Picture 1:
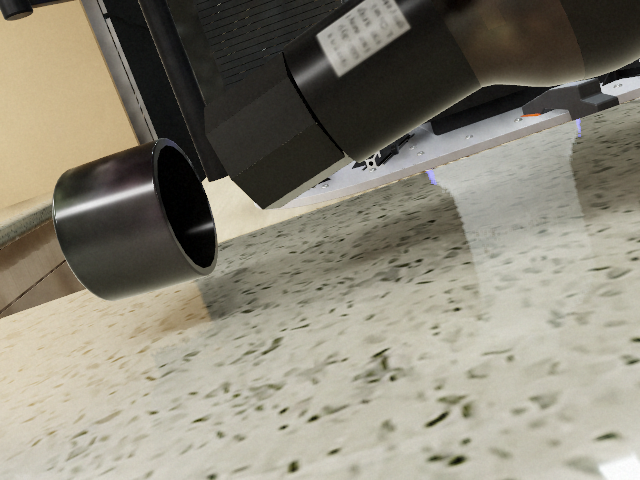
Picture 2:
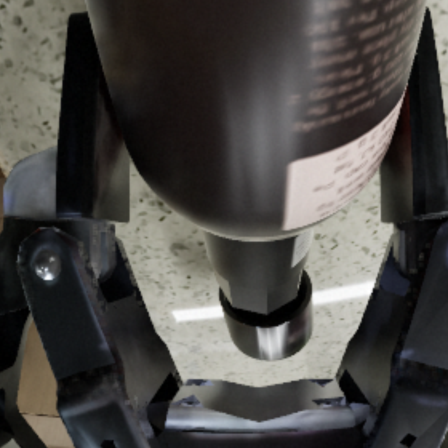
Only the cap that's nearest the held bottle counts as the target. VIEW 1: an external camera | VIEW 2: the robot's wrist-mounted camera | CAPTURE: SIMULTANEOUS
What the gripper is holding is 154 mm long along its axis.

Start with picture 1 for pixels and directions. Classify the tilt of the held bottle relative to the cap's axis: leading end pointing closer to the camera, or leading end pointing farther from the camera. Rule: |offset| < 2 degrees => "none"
Farther
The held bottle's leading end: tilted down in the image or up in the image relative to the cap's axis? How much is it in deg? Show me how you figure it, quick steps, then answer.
Leading end at (242, 159)
50 mm back along its center line: (434, 29)
If it were straight, that would be at (459, 91)
The difference has a component of 65.2 px up in the image
At about 4.85 px/mm, that's 65.2 / 4.85 = 13.4 mm
Its back end leans asin(13.4 / 50) = 16° that way, so its leading end points down in the image
=> Down, 16 degrees
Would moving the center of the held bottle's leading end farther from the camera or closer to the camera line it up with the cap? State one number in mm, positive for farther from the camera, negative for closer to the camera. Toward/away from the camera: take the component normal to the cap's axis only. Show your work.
Picture 1: leading end at (242, 159), cap at (187, 206)
Picture 2: leading end at (259, 274), cap at (265, 288)
Let g be the gap along the axis, d the offset away from picture 1's camera, and s the offset downward in picture 1
s ≈ -6.6 mm
In picture 1 it looks 15.0 mm out along the axis: 0.95 g + 0.32 d + 0.01 s = 15.0
In picture 2 it looks -1.1 mm across the axis (right is positive): -0.98 d + 0.2 s = -1.1
Solving: g = 15.9 mm, d = -0.2 mm
=> 0.2
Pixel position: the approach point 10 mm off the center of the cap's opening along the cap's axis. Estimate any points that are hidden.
(227, 194)
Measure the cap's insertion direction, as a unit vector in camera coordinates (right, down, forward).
[-0.95, 0.27, 0.15]
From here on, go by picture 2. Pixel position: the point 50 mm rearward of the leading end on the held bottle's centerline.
(257, 186)
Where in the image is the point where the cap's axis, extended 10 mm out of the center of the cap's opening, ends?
(262, 270)
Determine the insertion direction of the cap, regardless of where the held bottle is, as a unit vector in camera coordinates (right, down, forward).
[0.10, 0.86, 0.50]
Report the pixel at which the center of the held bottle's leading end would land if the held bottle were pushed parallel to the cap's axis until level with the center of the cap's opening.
(263, 303)
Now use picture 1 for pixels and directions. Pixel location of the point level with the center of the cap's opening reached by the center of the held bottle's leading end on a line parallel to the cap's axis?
(178, 179)
